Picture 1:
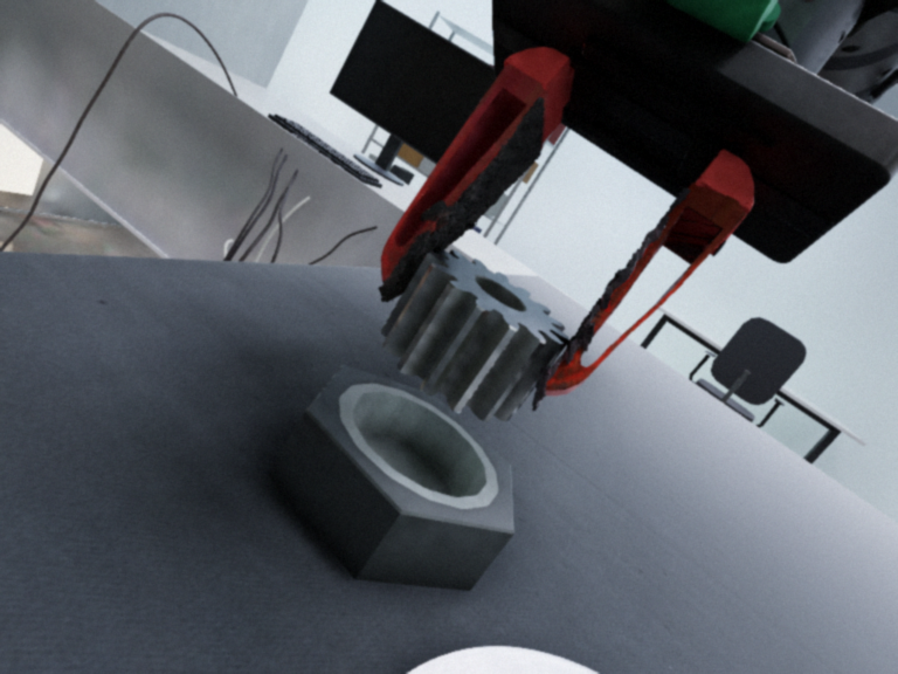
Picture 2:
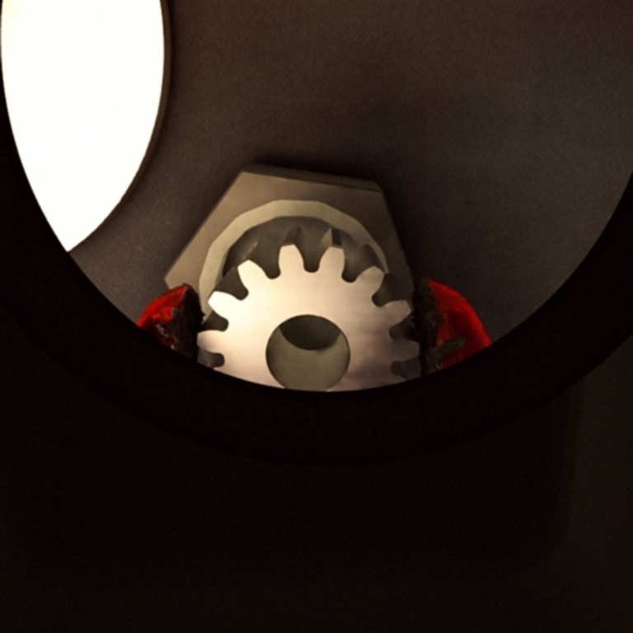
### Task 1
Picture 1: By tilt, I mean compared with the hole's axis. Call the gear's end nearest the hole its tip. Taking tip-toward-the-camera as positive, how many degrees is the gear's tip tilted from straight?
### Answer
-4 degrees

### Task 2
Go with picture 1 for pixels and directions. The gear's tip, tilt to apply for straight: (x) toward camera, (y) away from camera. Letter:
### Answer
x

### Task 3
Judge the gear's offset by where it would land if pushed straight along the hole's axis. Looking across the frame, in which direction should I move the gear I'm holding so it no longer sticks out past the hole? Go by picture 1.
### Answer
To the right.

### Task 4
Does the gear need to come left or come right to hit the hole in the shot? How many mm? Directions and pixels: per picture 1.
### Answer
Right, 4.4 mm
